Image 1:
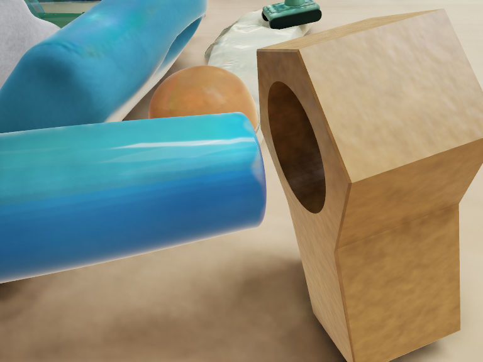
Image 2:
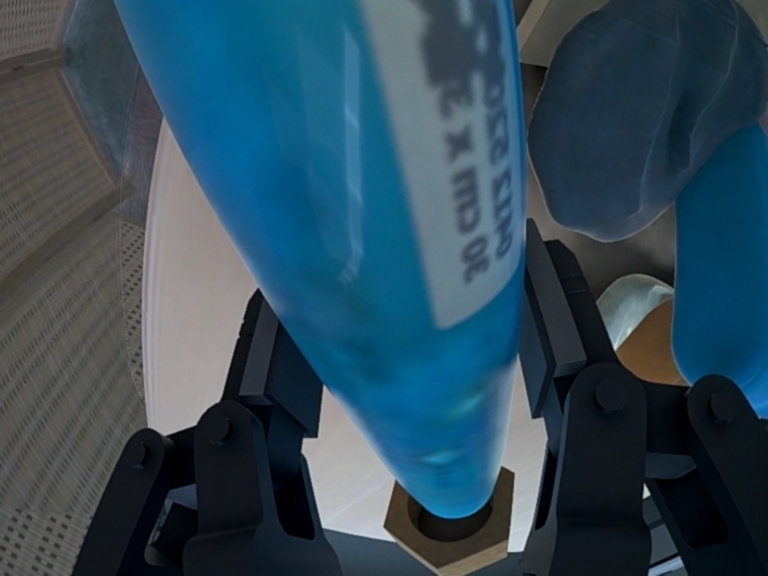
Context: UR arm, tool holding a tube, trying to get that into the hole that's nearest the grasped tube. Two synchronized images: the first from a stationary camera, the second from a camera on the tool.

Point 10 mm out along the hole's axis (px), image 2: (448, 495)
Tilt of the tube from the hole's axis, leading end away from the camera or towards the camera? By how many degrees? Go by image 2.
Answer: Away, 10°
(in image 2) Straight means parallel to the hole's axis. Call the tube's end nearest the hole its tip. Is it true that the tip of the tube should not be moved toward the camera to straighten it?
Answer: No
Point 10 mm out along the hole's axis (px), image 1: (267, 157)
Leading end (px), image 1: (248, 170)
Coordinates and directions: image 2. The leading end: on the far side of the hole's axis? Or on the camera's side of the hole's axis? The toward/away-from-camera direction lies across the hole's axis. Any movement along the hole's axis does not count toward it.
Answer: Far side
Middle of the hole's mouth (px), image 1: (293, 148)
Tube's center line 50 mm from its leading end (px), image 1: (108, 191)
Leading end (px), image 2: (454, 479)
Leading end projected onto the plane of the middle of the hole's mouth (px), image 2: (457, 491)
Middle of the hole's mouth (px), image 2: (450, 501)
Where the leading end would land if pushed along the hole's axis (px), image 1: (289, 156)
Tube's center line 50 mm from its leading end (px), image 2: (447, 452)
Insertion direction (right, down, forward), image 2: [0.24, 0.78, 0.58]
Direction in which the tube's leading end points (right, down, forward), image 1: [0.96, -0.15, 0.24]
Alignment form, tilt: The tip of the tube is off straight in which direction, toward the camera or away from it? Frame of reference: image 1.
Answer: The tip is off straight by 5° away from the camera.
